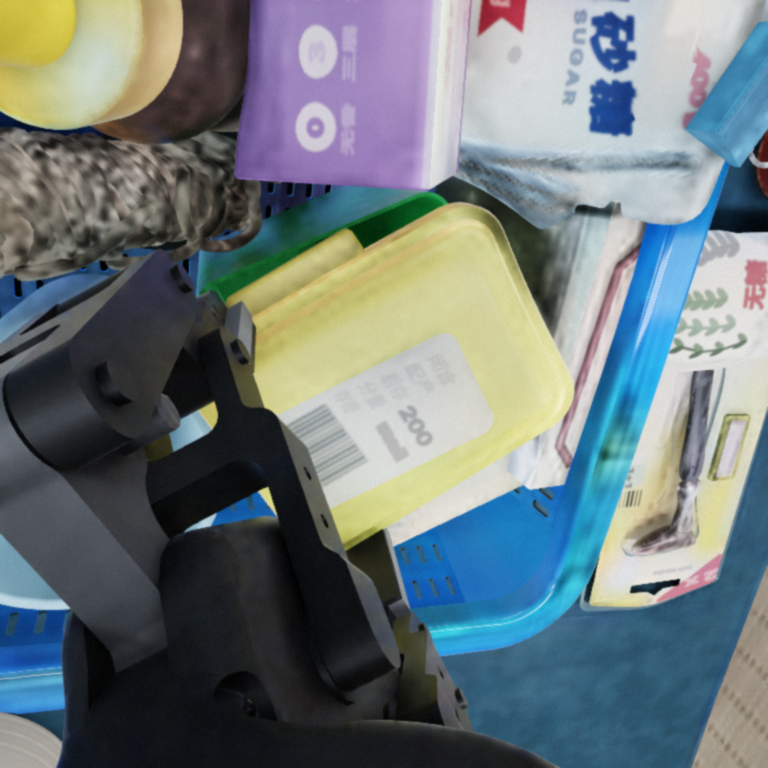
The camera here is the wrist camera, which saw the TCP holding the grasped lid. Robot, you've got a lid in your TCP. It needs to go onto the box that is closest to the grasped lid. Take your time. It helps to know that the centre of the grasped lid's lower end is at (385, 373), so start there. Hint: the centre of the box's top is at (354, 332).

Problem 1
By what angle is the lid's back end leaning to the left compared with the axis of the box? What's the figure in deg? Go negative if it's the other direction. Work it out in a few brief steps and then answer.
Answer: Leading end at (385, 373)
10 mm back along its center line: (395, 386)
If it were straight, that would be at (396, 388)
The difference has a component of 1.7 px to the left
At about 3.73 px/mm, that's 1.7 / 3.73 = 0.5 mm
Its back end leans asin(0.5 / 10) = 3° that way, so its leading end points to the right
So: 3
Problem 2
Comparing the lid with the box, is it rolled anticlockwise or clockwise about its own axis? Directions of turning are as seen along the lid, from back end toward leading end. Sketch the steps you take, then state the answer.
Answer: Across its leading end, its midline runs from (240, 461) to (527, 287)
Matched to the box, that would run from (229, 443) to (533, 306)
So it's rolled about 8° anticlockwise
So: Anticlockwise
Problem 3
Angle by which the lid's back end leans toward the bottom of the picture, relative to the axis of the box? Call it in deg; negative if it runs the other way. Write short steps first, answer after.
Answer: Leading end at (385, 373)
10 mm back along its center line: (395, 386)
If it were straight, that would be at (396, 388)
The difference has a component of 2.3 px toward the top of the picture
At about 3.54 px/mm, that's 2.3 / 3.54 = 0.6 mm
Its back end leans asin(0.6 / 10) = 3° that way, so its leading end points toward the bottom of the picture
So: -3
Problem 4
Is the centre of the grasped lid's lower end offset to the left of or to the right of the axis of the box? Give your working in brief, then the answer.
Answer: Leading end at (385, 373), box at (354, 332)
Gap along the axis ≈ 36.0 mm
Pushed straight on, it lands at (352, 330)
Its miss has a component of 2.8 px to the left
Scale that way ≈ 3.06 px/mm
Offset = 2.8 / 3.06 = 0.9 mm
So: Left
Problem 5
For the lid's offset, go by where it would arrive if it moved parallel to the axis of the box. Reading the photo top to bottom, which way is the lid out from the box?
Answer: Toward the top
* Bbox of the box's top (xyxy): [182, 181, 496, 469]
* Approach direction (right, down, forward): [-0.29, -0.39, 0.87]
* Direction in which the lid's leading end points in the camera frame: [-0.25, -0.34, 0.91]
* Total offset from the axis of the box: 1.3 mm
